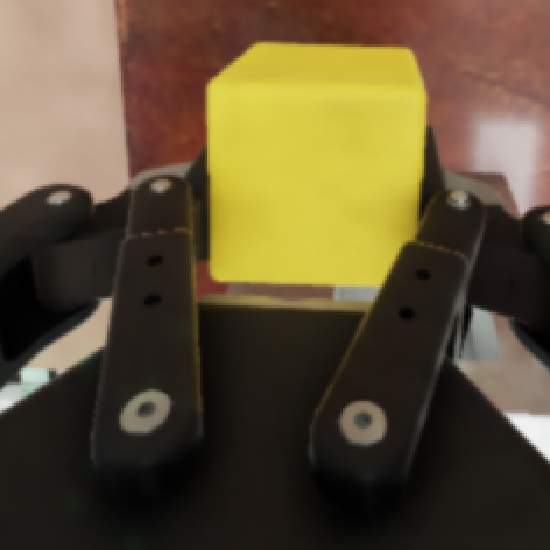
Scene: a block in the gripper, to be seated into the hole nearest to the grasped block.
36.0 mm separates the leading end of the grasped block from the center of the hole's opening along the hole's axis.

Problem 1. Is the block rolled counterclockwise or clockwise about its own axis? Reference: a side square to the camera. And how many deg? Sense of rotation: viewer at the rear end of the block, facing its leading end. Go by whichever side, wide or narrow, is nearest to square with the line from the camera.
5° clockwise
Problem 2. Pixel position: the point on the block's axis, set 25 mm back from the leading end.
(324, 150)
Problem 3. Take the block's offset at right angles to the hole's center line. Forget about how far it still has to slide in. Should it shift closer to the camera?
No
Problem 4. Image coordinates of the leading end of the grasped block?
(322, 234)
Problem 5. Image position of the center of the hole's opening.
(411, 292)
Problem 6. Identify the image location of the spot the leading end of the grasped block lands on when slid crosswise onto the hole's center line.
(417, 199)
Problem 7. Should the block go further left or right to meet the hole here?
right
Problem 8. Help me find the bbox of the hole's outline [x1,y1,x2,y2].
[327, 239, 503, 362]
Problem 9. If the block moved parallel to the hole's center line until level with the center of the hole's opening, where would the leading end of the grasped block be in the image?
(320, 335)
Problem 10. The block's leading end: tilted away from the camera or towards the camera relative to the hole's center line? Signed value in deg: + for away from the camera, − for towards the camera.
-8
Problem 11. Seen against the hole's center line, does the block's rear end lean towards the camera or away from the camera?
Away
